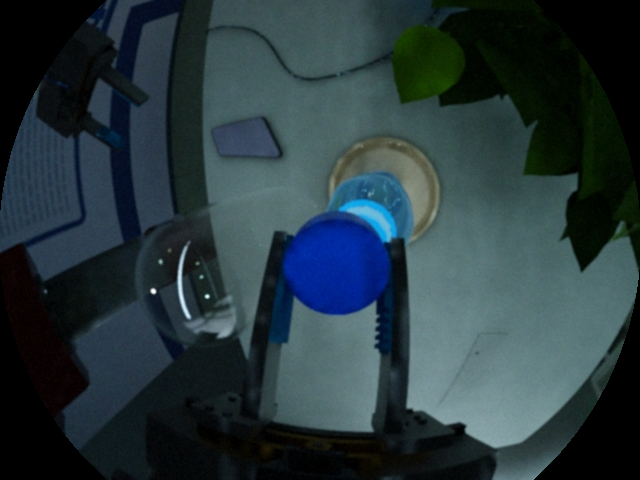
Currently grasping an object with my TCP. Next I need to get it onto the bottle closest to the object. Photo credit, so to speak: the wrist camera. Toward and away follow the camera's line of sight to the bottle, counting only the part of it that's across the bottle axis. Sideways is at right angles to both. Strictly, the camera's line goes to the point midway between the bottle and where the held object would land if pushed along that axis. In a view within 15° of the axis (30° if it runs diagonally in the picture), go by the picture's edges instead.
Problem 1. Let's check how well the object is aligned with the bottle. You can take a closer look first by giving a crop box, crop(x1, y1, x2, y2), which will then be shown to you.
crop(290, 190, 430, 330)
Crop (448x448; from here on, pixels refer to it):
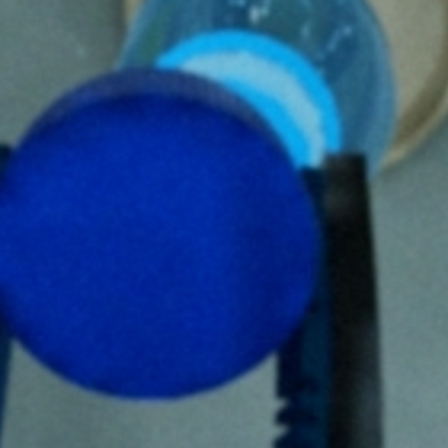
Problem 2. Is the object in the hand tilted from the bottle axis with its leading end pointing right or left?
Left
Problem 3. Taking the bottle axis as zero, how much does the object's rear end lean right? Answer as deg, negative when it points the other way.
11
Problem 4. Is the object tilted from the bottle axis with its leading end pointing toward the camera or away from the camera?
Away
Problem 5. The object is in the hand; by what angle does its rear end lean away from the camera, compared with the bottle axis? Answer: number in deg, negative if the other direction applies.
-7
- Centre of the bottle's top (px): (216, 172)
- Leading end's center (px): (152, 204)
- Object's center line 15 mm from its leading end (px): (149, 249)
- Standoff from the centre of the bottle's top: 20.8 mm
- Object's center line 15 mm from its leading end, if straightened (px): (123, 250)
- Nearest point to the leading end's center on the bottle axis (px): (192, 222)
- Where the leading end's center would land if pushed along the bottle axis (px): (182, 158)
